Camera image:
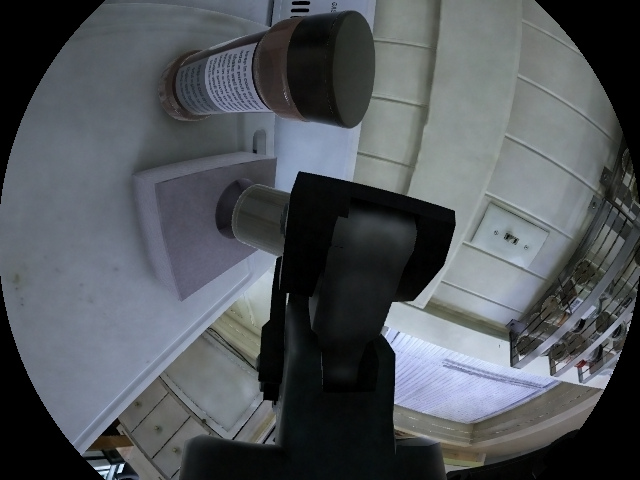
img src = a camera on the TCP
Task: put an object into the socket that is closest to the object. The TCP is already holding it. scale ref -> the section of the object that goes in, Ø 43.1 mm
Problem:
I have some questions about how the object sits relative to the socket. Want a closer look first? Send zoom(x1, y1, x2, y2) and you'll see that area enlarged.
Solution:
zoom(180, 150, 300, 270)
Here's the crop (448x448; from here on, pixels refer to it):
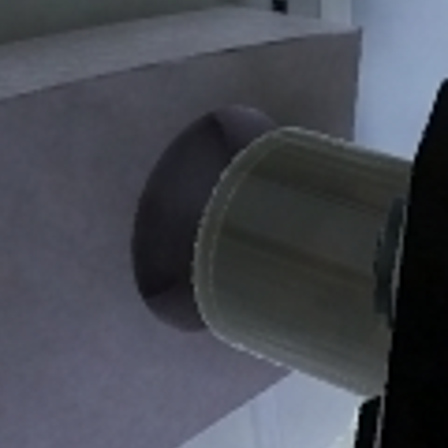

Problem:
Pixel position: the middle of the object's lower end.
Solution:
[251, 231]

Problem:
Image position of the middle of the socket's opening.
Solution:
[220, 221]

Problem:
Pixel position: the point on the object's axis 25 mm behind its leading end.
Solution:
[363, 270]

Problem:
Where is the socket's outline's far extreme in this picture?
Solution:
[284, 244]

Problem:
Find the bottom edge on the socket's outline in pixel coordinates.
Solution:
[182, 330]

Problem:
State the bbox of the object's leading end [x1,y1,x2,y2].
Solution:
[187, 131, 305, 329]

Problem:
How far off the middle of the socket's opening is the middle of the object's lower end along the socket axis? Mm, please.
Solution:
4 mm

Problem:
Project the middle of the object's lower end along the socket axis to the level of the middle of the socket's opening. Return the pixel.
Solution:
[237, 226]

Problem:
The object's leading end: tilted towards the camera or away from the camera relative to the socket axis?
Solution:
towards

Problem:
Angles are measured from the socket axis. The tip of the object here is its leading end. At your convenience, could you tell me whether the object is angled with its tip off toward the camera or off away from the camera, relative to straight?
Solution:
Toward

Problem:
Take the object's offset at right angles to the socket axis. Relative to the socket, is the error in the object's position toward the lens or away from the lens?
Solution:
Away from the lens

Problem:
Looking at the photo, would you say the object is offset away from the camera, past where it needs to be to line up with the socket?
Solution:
Yes
